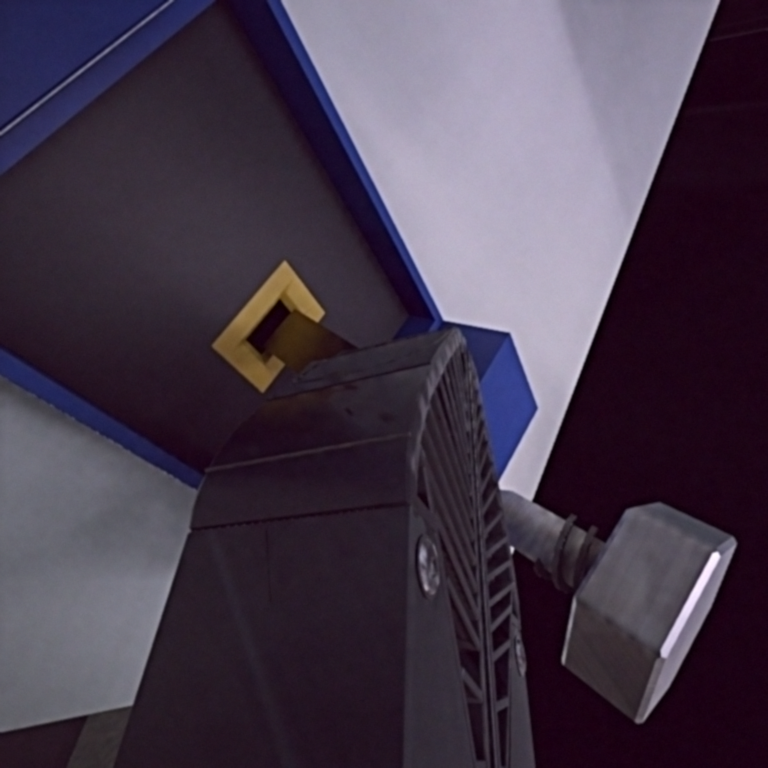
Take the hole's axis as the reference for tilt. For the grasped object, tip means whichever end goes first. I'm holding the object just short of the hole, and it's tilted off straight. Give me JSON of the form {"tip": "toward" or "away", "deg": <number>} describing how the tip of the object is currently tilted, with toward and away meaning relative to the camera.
{"tip": "away", "deg": 4}
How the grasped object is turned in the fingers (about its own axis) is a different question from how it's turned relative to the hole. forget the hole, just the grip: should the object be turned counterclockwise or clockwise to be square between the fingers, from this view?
clockwise
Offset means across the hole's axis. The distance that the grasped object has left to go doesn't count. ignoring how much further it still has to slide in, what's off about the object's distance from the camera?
it's too far
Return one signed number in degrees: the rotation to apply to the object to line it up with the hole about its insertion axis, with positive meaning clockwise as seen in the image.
6
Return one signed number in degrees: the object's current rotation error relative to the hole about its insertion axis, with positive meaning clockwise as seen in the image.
-6
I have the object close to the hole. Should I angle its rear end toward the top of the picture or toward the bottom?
Top
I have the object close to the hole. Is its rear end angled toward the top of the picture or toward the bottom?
Bottom
